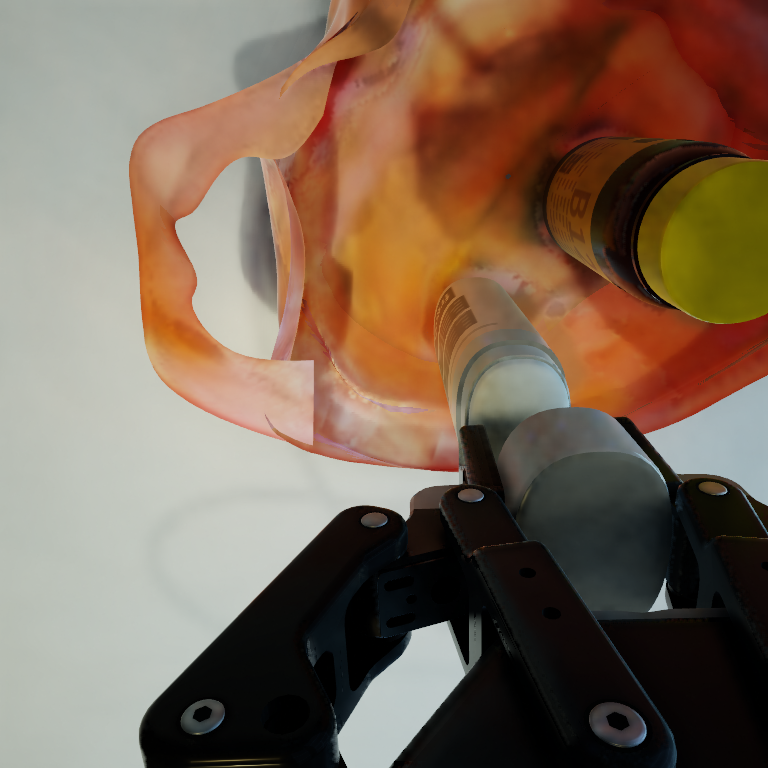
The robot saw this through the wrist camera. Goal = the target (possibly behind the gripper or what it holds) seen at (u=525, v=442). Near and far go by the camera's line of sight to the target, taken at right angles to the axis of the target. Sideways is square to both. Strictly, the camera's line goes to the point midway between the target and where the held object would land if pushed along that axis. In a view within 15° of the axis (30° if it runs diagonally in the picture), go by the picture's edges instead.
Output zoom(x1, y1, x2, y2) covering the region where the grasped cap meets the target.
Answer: zoom(440, 310, 740, 610)
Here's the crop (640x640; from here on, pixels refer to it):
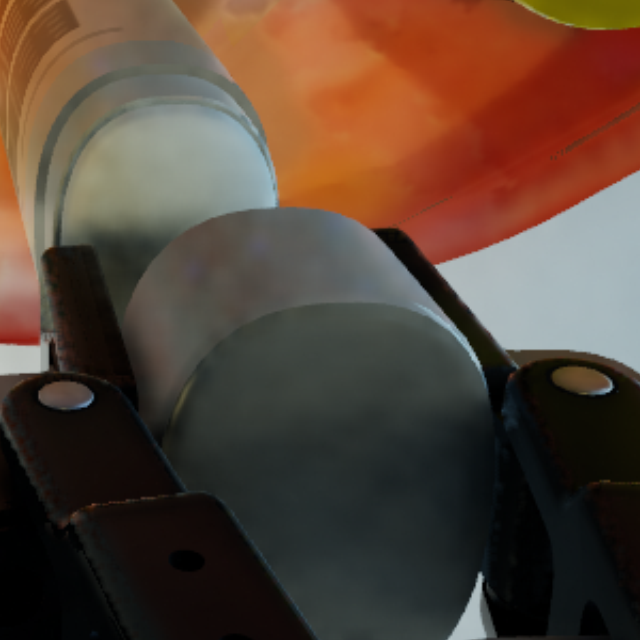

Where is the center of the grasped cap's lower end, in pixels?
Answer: (263, 400)

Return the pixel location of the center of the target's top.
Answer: (182, 282)

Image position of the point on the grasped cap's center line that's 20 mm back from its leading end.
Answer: (320, 511)

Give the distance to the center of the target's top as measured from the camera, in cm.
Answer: 17.4 cm

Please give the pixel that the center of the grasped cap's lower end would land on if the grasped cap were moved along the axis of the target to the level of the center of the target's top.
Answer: (208, 294)

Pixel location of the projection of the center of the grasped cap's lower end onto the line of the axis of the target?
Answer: (233, 387)

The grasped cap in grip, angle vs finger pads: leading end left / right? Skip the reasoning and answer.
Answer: Left

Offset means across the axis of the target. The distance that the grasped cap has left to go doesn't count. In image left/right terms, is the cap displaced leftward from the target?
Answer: No

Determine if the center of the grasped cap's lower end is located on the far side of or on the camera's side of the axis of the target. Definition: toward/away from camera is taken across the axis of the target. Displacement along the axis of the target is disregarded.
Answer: Far side

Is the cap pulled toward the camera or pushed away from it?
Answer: pushed

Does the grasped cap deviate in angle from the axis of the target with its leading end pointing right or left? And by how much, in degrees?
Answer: 0°
